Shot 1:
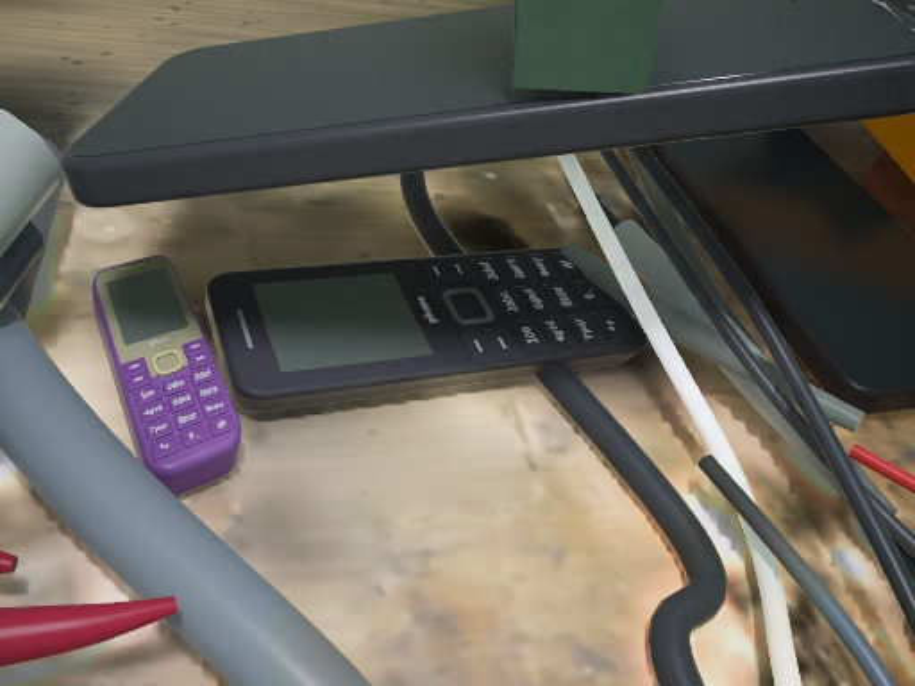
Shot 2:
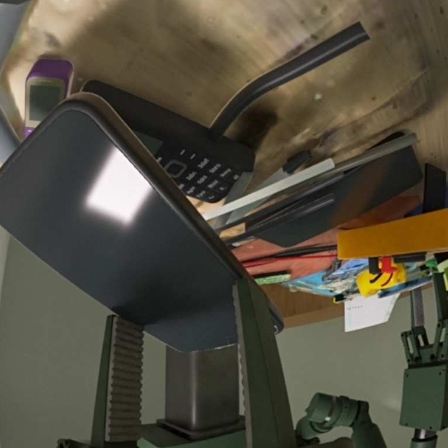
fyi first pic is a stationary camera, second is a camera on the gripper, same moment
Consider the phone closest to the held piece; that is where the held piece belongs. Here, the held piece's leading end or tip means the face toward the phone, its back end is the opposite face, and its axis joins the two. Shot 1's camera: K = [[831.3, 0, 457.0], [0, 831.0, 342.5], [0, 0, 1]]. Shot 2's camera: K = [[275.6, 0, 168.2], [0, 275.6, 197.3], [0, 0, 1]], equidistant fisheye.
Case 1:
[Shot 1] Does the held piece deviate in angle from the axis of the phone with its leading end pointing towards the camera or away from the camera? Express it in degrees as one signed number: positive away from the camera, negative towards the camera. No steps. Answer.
-7
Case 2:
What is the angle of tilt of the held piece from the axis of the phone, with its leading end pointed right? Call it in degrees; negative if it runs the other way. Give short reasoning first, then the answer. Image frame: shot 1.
Leading end at [485, 97]
10 mm back along its center line: [479, 51]
If it were straight, that would be at [495, 53]
The difference has a component of 15.4 px left
At about 4.72 px/mm, that's 15.4 / 4.72 = 3.3 mm
Its back end leans asin(3.3 / 10) = 19° that way, so its leading end points right
=> 19
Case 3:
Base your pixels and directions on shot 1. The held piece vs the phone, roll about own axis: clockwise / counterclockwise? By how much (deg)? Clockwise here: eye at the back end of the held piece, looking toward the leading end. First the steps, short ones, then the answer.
Across its leading end, its midline runs from [132, 141] to [880, 47]
Matched to the phone, that would run from [104, 197] to [805, 13]
So it's rolled about 22° clockwise
=> 22° clockwise
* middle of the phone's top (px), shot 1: [425, 308]
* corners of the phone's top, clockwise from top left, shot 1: [209, 270], [566, 244], [633, 344], [235, 394]
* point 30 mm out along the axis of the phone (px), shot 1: [443, 217]
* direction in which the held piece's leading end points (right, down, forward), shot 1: [0.14, 0.81, 0.57]
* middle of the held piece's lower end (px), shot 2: [155, 271]
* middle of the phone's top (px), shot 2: [156, 162]
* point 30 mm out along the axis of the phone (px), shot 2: [154, 207]
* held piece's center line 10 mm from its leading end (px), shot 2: [152, 288]
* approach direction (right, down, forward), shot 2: [0.01, -0.85, 0.53]
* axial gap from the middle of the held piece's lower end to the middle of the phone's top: 63.6 mm
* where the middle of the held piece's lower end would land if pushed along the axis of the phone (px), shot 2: [159, 166]
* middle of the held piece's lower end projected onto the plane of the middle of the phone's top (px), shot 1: [439, 311]
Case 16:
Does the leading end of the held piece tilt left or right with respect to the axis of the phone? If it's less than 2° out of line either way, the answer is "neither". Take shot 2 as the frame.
right
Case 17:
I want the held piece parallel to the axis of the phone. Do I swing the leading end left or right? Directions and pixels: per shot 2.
left
